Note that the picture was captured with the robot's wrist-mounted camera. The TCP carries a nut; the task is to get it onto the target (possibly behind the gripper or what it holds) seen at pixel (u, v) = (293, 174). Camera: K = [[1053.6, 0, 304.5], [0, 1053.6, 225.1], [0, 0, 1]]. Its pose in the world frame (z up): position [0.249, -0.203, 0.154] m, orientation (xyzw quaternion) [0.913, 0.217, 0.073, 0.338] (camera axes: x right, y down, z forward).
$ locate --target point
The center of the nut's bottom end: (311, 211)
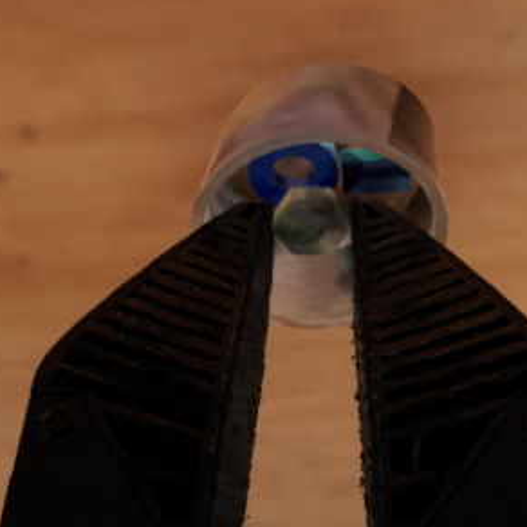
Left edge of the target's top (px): (247, 173)
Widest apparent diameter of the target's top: 91 px
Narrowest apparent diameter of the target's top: 72 px
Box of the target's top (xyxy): [248, 137, 339, 209]
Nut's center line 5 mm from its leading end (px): (310, 232)
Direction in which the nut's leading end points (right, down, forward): [0.03, -0.71, 0.70]
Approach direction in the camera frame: [0.01, -0.65, 0.76]
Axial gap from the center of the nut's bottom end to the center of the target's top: 7.0 mm
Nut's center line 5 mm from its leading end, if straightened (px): (311, 230)
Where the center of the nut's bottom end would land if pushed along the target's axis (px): (312, 186)
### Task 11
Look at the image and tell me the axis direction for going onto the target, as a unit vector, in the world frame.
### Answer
[0.00, 0.00, -1.00]
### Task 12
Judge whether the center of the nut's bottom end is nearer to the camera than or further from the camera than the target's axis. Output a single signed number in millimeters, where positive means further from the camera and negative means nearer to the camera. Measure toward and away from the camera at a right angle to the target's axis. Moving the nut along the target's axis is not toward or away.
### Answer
2.4
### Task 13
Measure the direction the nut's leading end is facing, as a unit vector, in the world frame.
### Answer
[-0.02, 0.08, -1.00]
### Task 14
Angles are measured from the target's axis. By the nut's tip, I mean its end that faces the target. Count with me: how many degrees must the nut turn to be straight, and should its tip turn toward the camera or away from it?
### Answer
5 degrees, away from the camera.
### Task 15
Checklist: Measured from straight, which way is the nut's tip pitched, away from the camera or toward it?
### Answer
The tip is pitched 5° toward the camera.
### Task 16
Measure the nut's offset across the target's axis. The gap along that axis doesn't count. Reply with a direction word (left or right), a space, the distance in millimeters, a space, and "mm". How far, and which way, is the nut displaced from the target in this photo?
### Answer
right 3.3 mm
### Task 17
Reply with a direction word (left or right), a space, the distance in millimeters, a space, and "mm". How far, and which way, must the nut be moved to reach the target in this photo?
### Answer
left 3.3 mm
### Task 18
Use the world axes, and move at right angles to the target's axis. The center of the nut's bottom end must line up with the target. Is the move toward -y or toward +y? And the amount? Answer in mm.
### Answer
+y, 0.8 mm
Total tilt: 5°
